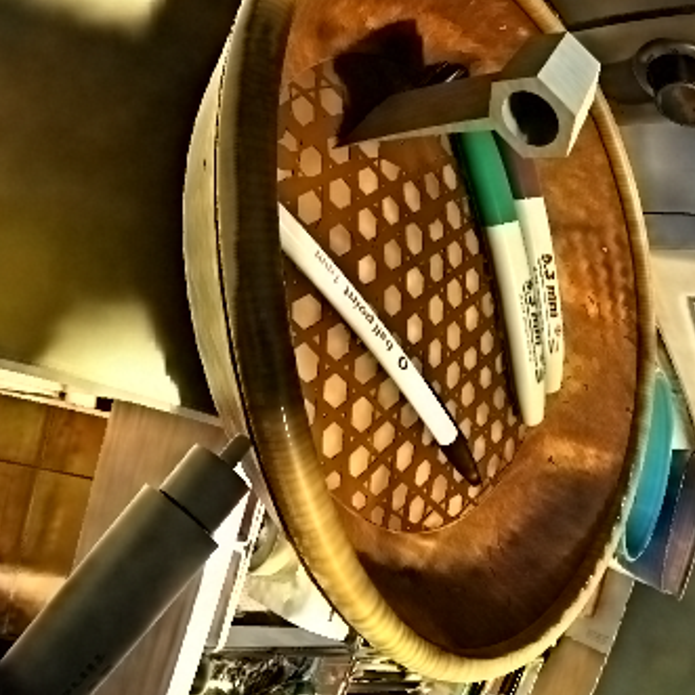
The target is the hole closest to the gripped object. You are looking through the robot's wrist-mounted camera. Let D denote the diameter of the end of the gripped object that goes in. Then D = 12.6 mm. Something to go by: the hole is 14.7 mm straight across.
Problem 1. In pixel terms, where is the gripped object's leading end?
(248, 436)
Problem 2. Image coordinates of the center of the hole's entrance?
(530, 119)
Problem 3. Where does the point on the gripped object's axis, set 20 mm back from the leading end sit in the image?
(147, 554)
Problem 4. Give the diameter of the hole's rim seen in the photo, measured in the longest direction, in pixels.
64 px
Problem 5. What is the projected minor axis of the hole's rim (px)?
47 px
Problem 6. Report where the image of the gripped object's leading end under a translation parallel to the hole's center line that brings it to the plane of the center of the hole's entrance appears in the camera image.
(515, 90)
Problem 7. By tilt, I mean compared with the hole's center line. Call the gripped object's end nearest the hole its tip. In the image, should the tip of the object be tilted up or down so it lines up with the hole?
down
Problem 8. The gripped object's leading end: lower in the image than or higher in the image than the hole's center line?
higher
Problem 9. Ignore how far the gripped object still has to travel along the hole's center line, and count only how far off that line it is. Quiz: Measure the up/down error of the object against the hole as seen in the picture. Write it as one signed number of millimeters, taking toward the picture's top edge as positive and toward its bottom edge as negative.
+3.8 mm
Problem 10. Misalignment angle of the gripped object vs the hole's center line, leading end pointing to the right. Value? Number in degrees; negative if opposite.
1
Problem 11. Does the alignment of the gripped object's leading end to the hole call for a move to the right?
yes
